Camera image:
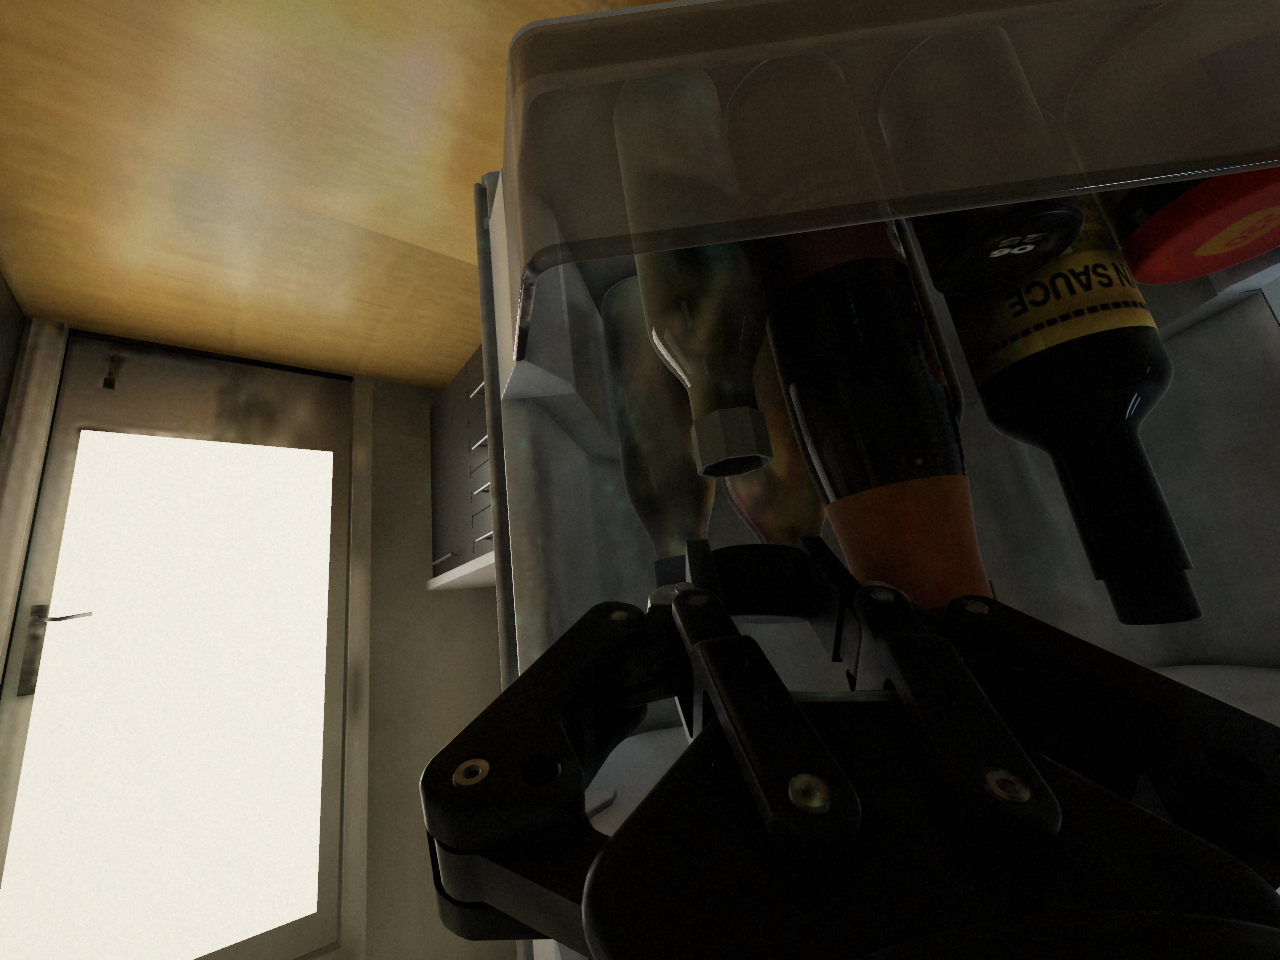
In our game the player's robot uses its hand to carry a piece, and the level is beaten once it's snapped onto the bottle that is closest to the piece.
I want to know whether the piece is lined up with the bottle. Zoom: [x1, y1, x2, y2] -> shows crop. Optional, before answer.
[630, 400, 870, 640]
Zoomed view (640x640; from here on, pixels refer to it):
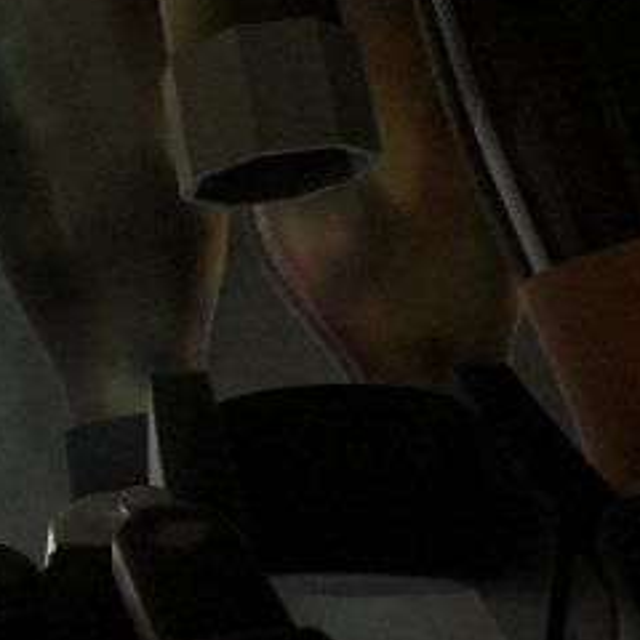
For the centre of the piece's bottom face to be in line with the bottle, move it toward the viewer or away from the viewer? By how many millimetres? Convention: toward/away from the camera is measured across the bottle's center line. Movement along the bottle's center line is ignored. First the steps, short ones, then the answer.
Leading end at (339, 411), bottle at (278, 179)
Gap along the axis ≈ 30.0 mm
Pushed straight on, it lands at (290, 169)
Its miss has a component of 7.5 px toward the viewer
Scale that way ≈ 2.06 px/mm
Offset = 7.5 / 2.06 = 3.6 mm
So: 3.6 mm away
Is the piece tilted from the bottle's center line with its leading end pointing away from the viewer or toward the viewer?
away
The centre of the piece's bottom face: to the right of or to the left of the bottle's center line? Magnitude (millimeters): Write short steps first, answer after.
Leading end at (339, 411), bottle at (278, 179)
Gap along the axis ≈ 30.0 mm
Pushed straight on, it lands at (290, 169)
Its miss has a component of 12.9 px to the right
Scale that way ≈ 8.17 px/mm
Offset = 12.9 / 8.17 = 1.6 mm
So: 1.6 mm right
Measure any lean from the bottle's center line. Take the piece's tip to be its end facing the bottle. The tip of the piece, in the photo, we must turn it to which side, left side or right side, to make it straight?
left
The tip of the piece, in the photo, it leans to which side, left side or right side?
right
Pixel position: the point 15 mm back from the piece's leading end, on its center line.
(345, 541)
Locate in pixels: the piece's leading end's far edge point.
(341, 436)
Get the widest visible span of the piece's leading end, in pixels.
269
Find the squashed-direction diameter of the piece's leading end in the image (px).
54
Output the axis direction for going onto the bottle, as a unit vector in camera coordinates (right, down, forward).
[-0.14, -0.95, 0.26]
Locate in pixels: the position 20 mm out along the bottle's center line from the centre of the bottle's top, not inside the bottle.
(310, 334)
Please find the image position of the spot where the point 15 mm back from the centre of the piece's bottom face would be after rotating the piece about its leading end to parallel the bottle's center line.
(365, 541)
